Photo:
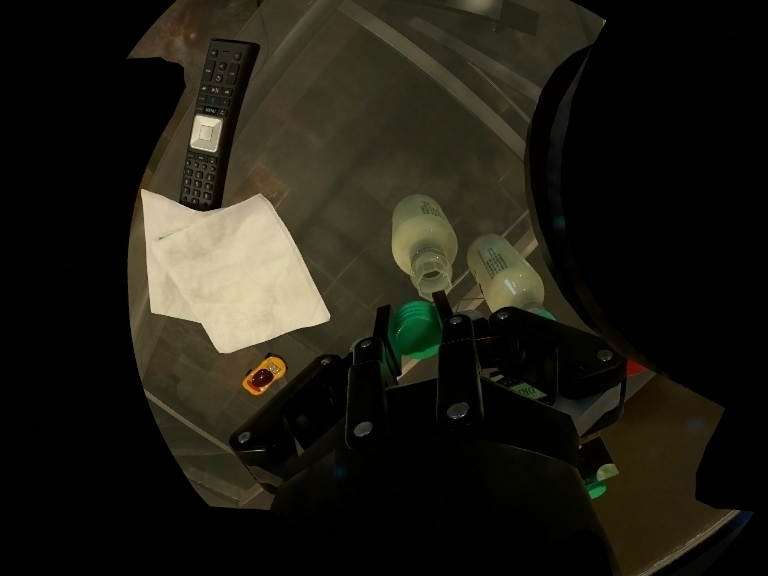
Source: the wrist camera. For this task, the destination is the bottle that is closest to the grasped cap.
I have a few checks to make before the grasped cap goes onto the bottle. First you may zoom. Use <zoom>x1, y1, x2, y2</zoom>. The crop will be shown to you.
<zoom>370, 250, 510, 390</zoom>
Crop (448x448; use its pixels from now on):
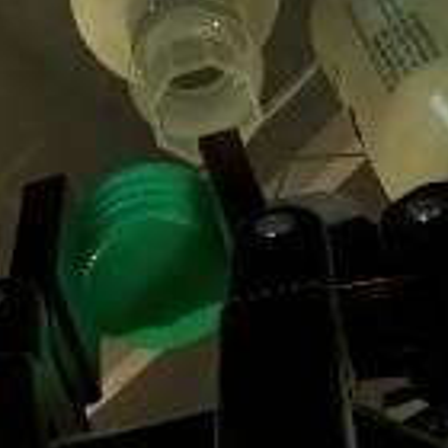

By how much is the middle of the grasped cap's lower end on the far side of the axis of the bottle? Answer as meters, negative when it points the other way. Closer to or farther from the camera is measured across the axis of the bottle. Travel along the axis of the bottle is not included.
+0.013

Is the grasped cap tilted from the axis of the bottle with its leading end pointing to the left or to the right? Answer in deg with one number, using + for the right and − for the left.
-0.1

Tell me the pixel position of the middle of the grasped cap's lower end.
(152, 229)

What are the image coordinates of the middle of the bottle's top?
(205, 112)

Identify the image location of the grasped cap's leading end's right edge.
(228, 216)

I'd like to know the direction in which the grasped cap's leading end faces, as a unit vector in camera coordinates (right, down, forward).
[0.03, -0.43, 0.90]

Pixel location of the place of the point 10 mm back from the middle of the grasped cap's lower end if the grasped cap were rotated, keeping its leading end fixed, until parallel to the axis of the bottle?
(155, 261)

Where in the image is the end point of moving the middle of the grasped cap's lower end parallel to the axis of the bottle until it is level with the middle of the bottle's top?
(148, 188)
